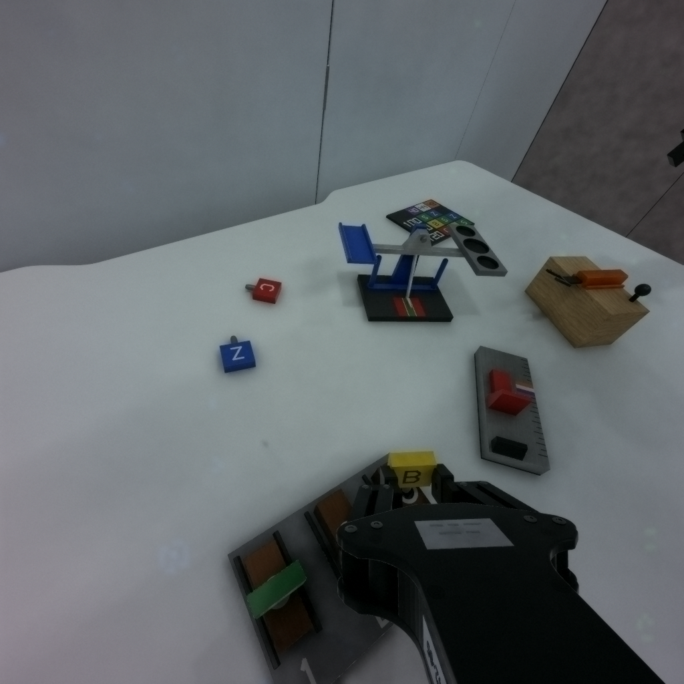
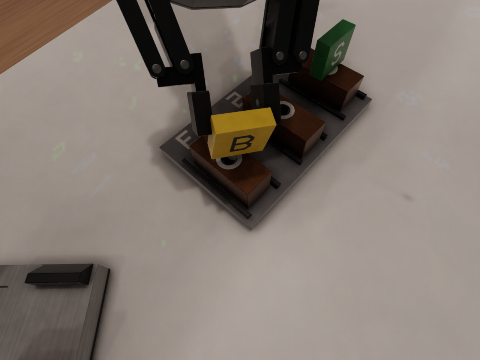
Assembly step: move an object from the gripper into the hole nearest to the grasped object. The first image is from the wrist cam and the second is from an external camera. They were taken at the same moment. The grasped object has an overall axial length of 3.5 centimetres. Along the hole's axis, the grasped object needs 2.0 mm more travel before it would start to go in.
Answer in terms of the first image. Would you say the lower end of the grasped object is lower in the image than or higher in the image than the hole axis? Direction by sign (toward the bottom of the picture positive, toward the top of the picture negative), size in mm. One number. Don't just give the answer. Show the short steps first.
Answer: Leading end at [405, 489], hole at [407, 491]
Gap along the axis ≈ 2.0 mm
Pushed straight in, it lands at [404, 490]
Its miss has a component of 1.3 px toward the top of the picture
Scale that way ≈ 1.65 px/mm
Offset = 1.3 / 1.65 = 0.8 mm
So: -0.8
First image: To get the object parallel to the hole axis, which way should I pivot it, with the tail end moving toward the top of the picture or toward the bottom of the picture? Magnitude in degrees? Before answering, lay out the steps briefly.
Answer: Leading end at [405, 489]
30 mm back along its center line: [411, 463]
If it were straight, that would be at [421, 473]
The difference has a component of 9.8 px toward the top of the picture
At about 1.76 px/mm, that's 9.8 / 1.76 = 5.6 mm
Its tail end leans asin(5.6 / 30) = 11° that way, so its leading end points toward the bottom of the picture
So: 11° down
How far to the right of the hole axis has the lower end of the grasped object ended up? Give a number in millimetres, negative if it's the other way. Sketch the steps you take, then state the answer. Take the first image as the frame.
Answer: Leading end at [405, 489], hole at [407, 491]
Gap along the axis ≈ 2.0 mm
Pushed straight in, it lands at [404, 490]
Its miss has a component of 2.6 px left
Scale that way ≈ 1.5 px/mm
Offset = 2.6 / 1.5 = 1.7 mm
So: -1.7
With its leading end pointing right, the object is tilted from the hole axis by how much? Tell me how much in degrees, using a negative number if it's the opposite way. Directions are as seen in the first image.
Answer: 9
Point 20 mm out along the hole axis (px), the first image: [417, 481]
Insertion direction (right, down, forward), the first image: [-0.15, 0.65, 0.74]
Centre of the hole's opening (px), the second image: [229, 158]
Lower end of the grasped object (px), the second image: [232, 156]
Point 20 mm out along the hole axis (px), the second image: [226, 134]
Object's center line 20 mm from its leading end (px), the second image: [238, 137]
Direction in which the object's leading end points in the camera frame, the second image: [-0.17, 0.34, 0.92]
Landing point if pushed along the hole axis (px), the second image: [232, 158]
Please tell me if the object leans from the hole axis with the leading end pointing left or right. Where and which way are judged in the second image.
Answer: Left
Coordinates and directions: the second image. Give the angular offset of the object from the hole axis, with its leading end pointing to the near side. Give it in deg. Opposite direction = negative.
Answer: -10
